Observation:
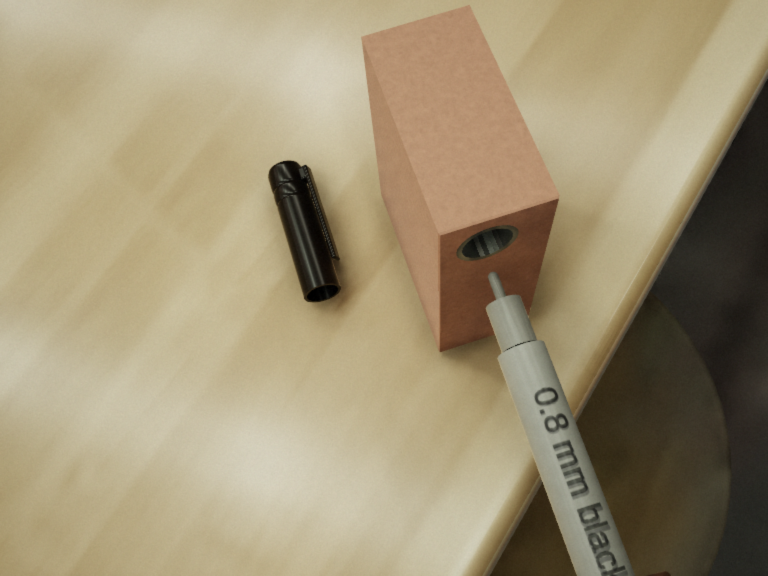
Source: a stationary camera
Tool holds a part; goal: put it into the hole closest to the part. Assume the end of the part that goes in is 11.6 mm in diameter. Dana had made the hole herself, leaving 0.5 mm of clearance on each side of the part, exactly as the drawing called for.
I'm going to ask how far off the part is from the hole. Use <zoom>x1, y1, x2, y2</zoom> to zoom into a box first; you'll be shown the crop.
<zoom>370, 130, 670, 430</zoom>
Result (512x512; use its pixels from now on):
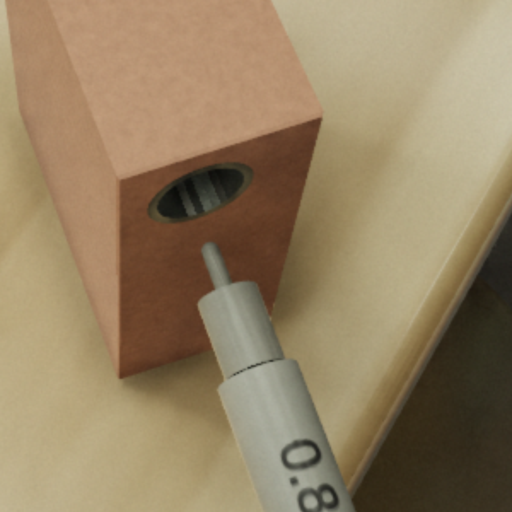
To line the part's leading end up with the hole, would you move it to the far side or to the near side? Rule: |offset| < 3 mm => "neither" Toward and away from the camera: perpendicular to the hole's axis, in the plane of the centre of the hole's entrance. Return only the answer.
near side
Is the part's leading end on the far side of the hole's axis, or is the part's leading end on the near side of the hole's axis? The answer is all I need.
far side
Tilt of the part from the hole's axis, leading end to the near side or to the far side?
near side
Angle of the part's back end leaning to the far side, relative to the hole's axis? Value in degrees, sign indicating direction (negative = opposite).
4
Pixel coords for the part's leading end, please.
(207, 242)
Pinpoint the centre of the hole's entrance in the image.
(200, 193)
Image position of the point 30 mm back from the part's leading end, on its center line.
(281, 439)
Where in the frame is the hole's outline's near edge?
(193, 175)
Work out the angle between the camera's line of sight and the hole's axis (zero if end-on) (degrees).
66°
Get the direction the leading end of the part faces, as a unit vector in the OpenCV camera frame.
[-0.29, -0.90, 0.34]
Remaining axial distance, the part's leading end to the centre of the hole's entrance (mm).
3 mm
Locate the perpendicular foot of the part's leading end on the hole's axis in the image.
(208, 213)
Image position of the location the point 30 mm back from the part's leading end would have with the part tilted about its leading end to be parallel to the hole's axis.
(286, 433)
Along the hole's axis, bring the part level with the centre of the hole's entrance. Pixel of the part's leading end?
(199, 223)
